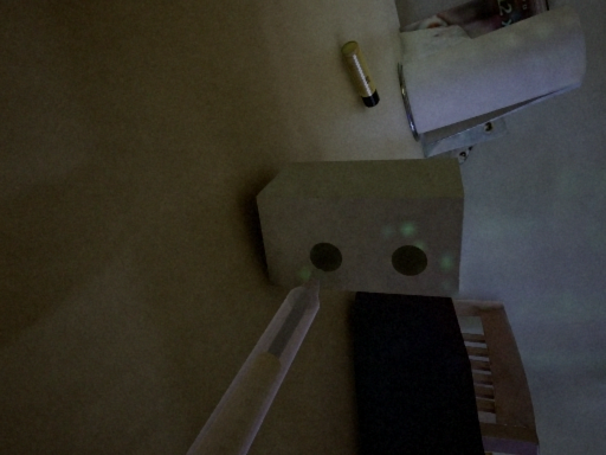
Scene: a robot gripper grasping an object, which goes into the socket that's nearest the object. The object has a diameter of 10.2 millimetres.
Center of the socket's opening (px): [325, 257]
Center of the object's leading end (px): [318, 275]
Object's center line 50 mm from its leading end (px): [258, 380]
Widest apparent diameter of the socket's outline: 33 px
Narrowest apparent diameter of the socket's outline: 28 px
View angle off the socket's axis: 32.7°
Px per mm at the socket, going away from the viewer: 2.3
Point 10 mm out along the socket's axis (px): [319, 271]
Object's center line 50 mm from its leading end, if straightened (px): [268, 387]
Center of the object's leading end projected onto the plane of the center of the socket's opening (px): [326, 256]
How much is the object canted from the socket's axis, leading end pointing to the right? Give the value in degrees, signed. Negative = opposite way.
+3.2
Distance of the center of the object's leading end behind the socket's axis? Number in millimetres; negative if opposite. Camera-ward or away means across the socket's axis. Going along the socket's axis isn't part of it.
-0.5
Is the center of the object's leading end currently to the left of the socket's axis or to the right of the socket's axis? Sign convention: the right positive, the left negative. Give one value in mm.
+0.1
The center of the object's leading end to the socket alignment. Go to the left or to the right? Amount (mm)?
Left, 0.1 mm
